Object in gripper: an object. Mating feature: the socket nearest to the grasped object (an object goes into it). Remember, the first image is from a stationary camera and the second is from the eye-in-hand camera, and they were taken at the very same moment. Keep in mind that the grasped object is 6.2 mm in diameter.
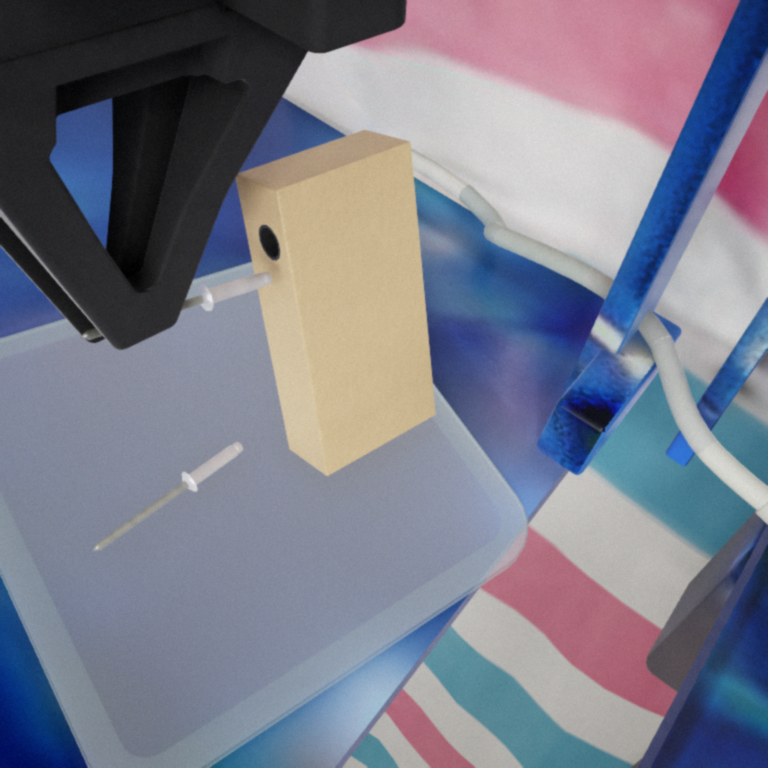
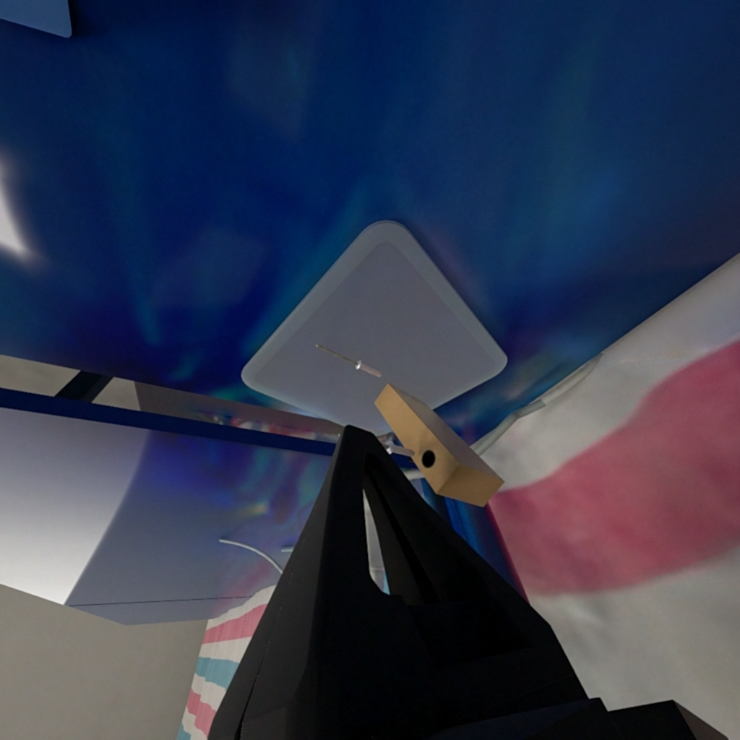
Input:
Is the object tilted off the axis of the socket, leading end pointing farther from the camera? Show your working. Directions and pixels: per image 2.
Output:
If it were straight, the object would be seen about 44° from end-on
It's seen about 40° from end-on
Its rear end leans 44 - 40 = 4° closer to the camera, so its leading end points farther from the camera
So: Yes

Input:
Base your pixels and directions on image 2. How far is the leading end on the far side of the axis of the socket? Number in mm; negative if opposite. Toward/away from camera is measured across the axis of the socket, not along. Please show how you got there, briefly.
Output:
Image 2: leading end at (413, 453), socket at (428, 458)
Image 1: leading end at (270, 277), socket at (269, 242)
Let g be the gap along the axis, d the offset away from image 2's camera, and s the offset downward in image 2
s ≈ 0.1 mm
In image 2 it looks 7.7 mm out along the axis: 0.66 g + 0.75 d = 7.7
In image 1 it looks 2.7 mm out along the axis: 0.89 g - 0.01 d - 0.45 s = 2.7
Solving: g = 3.2 mm, d = 7.5 mm
So: 7.5

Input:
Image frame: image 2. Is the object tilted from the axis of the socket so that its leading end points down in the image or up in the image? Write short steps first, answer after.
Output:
Leading end at (413, 453)
30 mm back along its center line: (369, 442)
If it were straight, that would be at (367, 436)
The difference has a component of 5.2 px down in the image
At about 2.33 px/mm, that's 5.2 / 2.33 = 2.2 mm
Its rear end leans asin(2.2 / 30) = 4° that way, so its leading end points up in the image
So: Up
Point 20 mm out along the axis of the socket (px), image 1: (194, 272)
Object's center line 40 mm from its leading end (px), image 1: (111, 327)
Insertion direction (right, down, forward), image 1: [0.77, -0.41, 0.49]
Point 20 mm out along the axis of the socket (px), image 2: (399, 447)
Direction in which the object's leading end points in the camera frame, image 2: [0.74, 0.35, 0.57]
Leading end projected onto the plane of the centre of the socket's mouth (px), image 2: (417, 455)
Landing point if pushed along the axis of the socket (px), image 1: (282, 272)

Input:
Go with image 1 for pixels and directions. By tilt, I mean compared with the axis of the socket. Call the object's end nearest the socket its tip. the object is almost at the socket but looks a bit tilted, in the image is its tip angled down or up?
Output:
its tip is angled down.

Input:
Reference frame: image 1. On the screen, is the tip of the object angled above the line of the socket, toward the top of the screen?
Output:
No

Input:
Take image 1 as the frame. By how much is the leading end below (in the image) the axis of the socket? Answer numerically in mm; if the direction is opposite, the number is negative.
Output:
7.4

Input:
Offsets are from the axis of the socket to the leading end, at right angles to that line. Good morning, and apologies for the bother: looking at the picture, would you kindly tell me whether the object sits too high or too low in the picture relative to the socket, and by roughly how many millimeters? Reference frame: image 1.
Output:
Too low, by 7.4 mm

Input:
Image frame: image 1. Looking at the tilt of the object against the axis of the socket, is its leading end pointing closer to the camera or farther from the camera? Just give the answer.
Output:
Farther
